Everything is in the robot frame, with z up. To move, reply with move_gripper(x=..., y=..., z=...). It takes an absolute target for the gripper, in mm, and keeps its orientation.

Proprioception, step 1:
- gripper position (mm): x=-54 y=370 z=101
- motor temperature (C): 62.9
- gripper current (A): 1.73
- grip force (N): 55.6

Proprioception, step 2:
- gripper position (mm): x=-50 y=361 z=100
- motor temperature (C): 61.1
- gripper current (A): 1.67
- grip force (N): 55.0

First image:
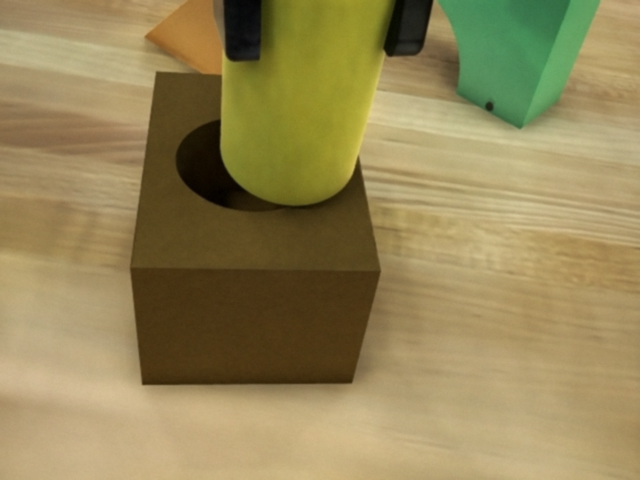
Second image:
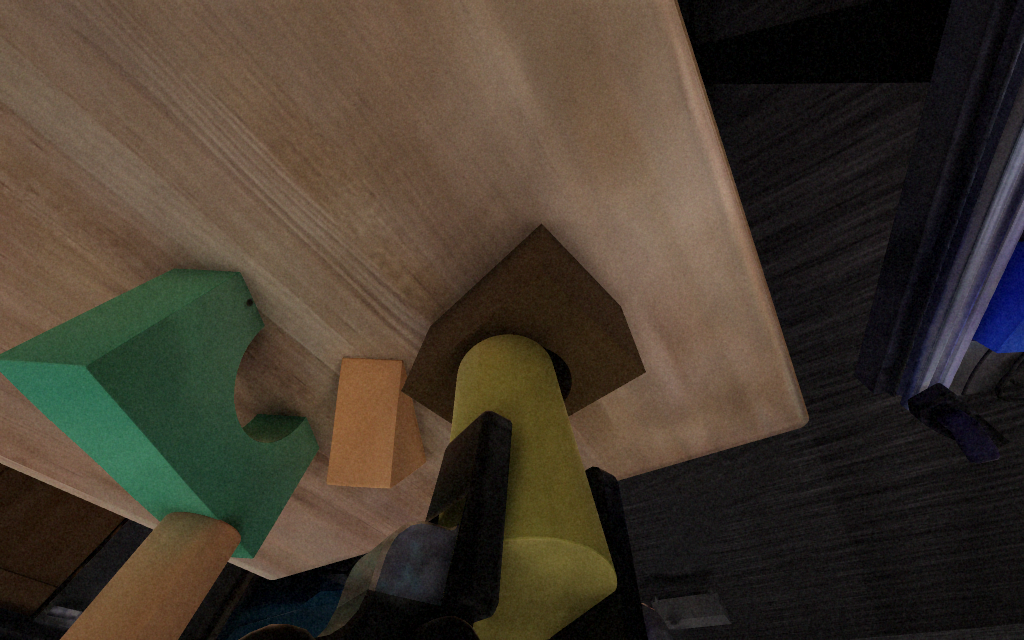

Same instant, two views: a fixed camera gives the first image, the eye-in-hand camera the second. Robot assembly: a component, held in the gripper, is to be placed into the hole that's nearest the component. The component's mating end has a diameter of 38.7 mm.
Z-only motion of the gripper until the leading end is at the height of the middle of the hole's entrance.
move_gripper(x=-50, y=361, z=95)
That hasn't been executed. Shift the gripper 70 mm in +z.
move_gripper(x=-50, y=361, z=170)
